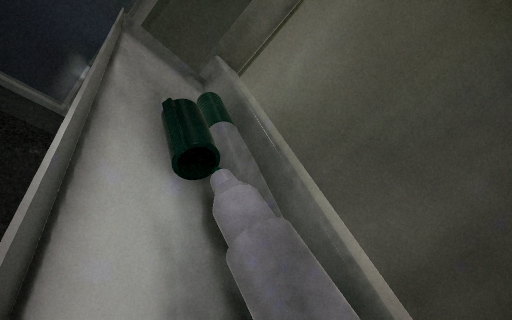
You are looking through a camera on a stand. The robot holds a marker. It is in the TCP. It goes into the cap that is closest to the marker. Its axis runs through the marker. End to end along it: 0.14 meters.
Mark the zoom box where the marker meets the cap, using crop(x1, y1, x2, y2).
crop(90, 60, 290, 260)
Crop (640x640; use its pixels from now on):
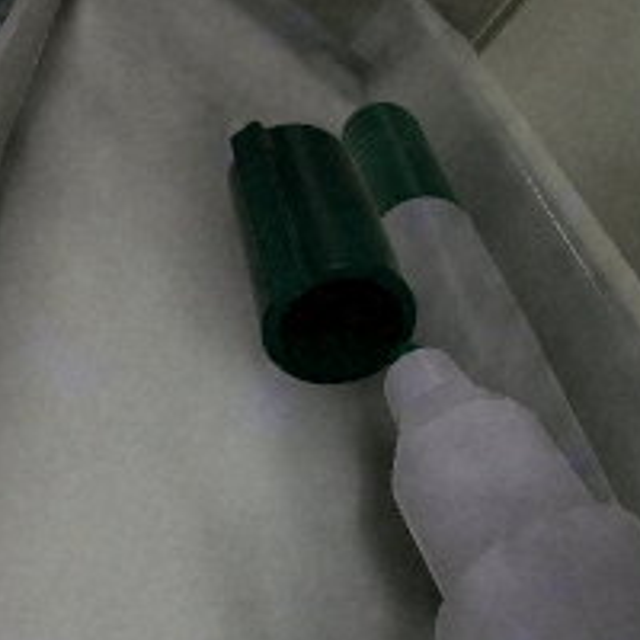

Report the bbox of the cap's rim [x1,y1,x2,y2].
[278, 278, 403, 375]

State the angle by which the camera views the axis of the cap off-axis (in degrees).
41 deg

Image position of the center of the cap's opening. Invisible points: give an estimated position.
[343, 328]

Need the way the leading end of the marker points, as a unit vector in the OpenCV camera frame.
[-0.45, -0.56, 0.70]

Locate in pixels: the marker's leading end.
[403, 351]

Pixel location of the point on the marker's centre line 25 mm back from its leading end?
[513, 538]

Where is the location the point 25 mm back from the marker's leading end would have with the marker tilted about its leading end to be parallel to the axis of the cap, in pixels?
[484, 555]

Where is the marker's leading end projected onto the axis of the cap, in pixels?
[369, 408]

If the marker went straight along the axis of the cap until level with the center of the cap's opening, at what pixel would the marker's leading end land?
[372, 274]

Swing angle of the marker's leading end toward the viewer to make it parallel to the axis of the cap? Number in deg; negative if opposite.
1

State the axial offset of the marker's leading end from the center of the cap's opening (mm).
13.0 mm

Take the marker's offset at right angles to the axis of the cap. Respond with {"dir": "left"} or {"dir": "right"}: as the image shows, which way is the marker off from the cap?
{"dir": "right"}

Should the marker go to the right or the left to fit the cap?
It should go to the left.

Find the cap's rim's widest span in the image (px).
127 px

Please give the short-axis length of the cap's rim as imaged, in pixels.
94 px

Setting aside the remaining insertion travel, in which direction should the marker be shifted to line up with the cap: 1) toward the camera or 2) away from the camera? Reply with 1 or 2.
2

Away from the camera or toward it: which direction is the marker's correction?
Away from the camera.

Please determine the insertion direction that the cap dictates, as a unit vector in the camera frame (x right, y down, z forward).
[-0.35, -0.61, 0.70]

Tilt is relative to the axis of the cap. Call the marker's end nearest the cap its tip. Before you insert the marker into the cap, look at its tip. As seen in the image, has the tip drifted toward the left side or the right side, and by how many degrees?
The left side, 6 degrees

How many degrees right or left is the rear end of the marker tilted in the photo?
6° right.
